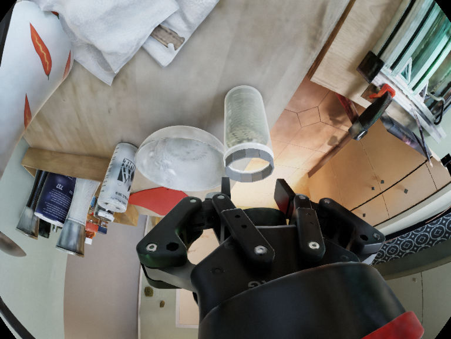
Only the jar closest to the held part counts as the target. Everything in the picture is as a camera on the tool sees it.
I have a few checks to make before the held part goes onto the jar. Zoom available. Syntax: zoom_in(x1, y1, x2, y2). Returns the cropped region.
zoom_in(200, 150, 320, 270)
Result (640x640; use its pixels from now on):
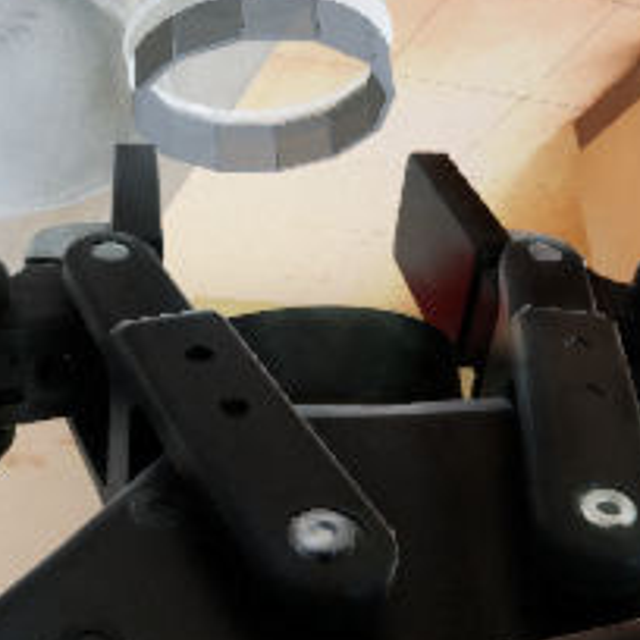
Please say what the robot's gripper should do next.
Swing the held part's back end 7.3 degrees away from the viewer, pivoting on its leading end. Shift the held part 2 mm to the left and 8 mm toward the viewer. Then push it straight on.
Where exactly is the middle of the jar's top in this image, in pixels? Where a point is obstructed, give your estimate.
(262, 111)
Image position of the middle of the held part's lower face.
(295, 379)
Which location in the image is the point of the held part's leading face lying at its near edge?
(292, 305)
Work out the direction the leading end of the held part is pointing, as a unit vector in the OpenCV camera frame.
[0.01, -0.77, 0.63]
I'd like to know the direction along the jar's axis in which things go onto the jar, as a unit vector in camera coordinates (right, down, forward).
[0.00, -0.85, 0.53]
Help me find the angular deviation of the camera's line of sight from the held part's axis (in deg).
67.1
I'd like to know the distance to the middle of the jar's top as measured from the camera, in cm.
16.6 cm
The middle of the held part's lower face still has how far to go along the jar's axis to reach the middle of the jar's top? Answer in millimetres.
44 mm
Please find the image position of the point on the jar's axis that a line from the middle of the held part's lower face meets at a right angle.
(278, 365)
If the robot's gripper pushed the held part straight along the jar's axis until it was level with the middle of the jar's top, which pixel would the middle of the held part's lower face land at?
(279, 134)
